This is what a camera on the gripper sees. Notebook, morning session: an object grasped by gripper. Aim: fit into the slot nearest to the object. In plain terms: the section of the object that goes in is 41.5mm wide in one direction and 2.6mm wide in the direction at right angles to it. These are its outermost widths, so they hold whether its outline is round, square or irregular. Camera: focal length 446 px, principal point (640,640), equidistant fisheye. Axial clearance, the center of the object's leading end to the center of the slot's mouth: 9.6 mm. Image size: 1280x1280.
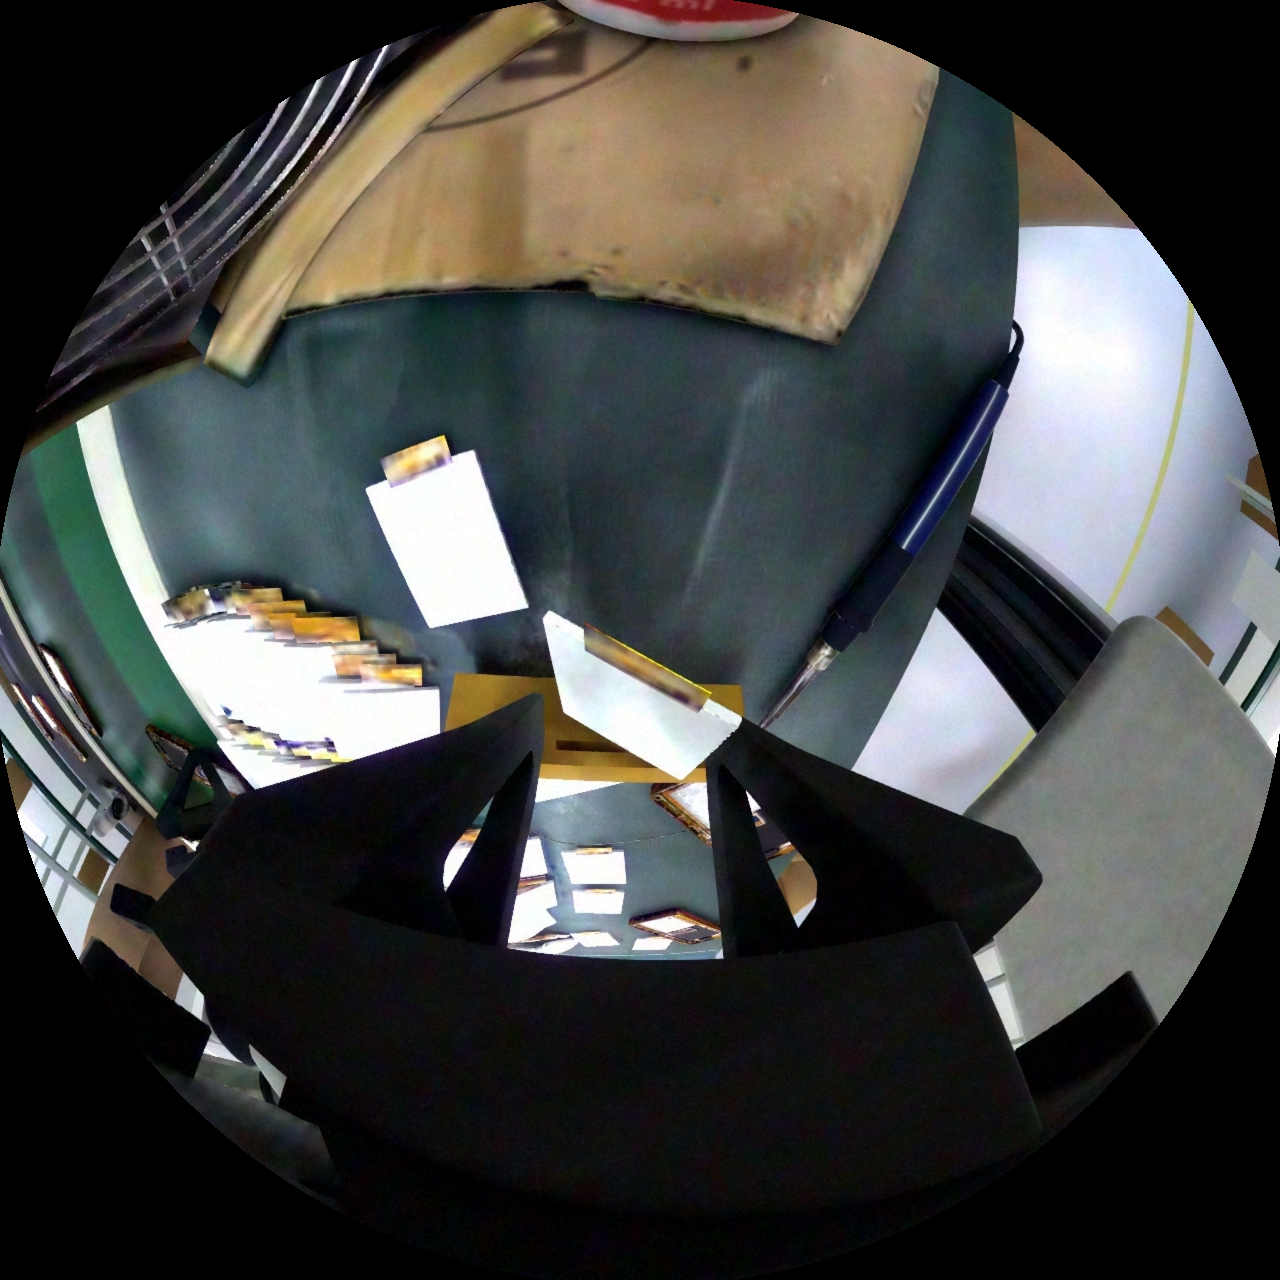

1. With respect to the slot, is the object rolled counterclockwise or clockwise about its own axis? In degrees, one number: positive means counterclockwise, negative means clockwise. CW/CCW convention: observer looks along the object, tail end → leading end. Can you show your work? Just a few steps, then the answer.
Across its leading end, its midline runs from (565,709) to (682,777)
Matched to the slot, that would run from (554,741) to (690,744)
So it's rolled about 30° clockwise
Final answer: -30
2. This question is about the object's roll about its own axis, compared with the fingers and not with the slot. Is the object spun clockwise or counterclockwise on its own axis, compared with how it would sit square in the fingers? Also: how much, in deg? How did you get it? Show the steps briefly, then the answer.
Across its leading end, its midline runs from (565,709) to (682,777)
Square in the fingers, that would run from (554,737) to (690,747)
So it's rolled about 27° clockwise
Final answer: Clockwise, 27°
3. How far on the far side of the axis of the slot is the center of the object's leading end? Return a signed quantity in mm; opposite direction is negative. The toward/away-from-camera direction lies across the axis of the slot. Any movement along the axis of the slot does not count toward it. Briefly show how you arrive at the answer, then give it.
Leading end at (623,743), slot at (621,747)
Gap along the axis ≈ 9.6 mm
Pushed straight in, it lands at (621,753)
Its miss has a component of 5.4 px towards the camera
Scale that way ≈ 2.94 px/mm
Offset = 5.4 / 2.94 = 1.8 mm
Final answer: -1.8
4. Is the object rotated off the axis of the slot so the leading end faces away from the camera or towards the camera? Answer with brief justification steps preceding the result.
If it were straight, the object would be seen about 19° from end-on
It's seen about 13° from end-on
Its tail end leans 19 - 13 = 6° towards the camera, so its leading end points away from the camera
Final answer: Away
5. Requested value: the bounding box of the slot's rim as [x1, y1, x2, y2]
[555, 739, 686, 753]
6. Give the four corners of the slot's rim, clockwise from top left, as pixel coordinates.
(556,739), (685,744), (686,753), (555,749)
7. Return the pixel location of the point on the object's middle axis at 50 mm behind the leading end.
(637,687)
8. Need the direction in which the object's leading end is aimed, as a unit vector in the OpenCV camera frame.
[-0.09, 0.44, 0.89]
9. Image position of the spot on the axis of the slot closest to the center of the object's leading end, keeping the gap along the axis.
(623,737)
